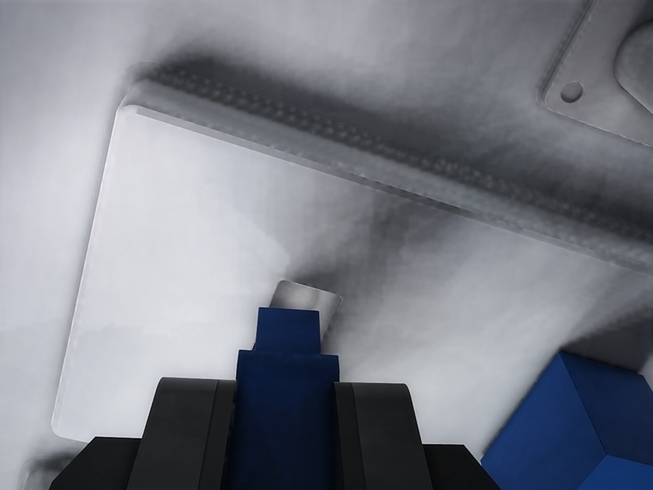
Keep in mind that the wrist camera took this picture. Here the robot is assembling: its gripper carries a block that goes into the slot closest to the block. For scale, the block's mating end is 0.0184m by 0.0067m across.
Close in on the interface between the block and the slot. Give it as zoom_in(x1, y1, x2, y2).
zoom_in(80, 130, 440, 490)
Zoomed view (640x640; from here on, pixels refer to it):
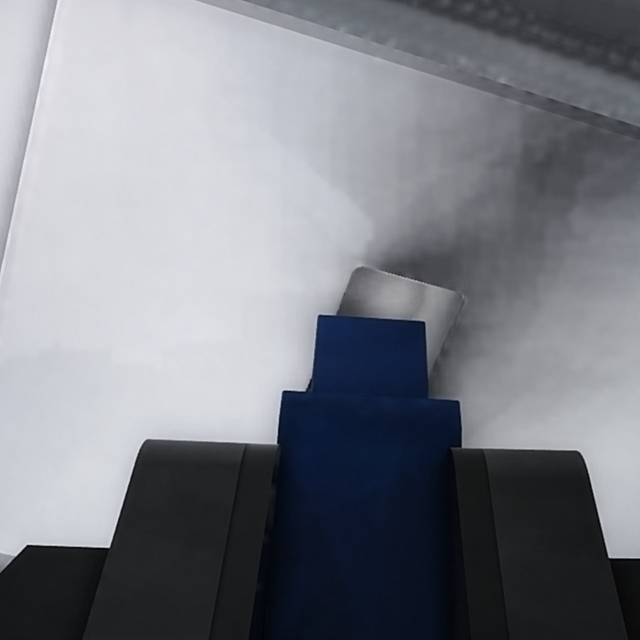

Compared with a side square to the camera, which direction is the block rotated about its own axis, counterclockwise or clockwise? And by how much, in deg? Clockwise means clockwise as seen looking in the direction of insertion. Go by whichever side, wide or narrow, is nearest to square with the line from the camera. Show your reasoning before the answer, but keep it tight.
Across its leading end, its midline runs from (310, 430) to (412, 436)
Square to the camera, that would run from (309, 432) to (412, 434)
So it's rolled about 3° clockwise
Answer: clockwise, 3 deg

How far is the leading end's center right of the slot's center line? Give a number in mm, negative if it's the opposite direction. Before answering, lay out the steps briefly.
Leading end at (361, 433), slot at (363, 390)
Gap along the axis ≈ 3.9 mm
Pushed straight in, it lands at (362, 393)
Its miss has a component of 0.4 px left
Scale that way ≈ 14.66 px/mm
Offset = 0.4 / 14.66 = 0.0 mm
Answer: 0.0

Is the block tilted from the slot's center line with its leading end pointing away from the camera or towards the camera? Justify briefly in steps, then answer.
Leading end at (361, 433)
10 mm back along its center line: (357, 544)
If it were straight, that would be at (356, 553)
The difference has a component of 7.9 px towards the camera
At about 11.7 px/mm, that's 7.9 / 11.7 = 0.7 mm
Its tail end leans asin(0.7 / 10) = 4° that way, so its leading end points away from the camera
Answer: away

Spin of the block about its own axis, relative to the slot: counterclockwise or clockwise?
counterclockwise

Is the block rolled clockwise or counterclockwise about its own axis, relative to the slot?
counterclockwise
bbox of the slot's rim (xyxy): [274, 267, 461, 496]
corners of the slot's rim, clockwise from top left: (351, 267), (461, 296), (374, 496), (274, 475)
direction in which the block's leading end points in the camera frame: [-0.04, -0.49, 0.87]
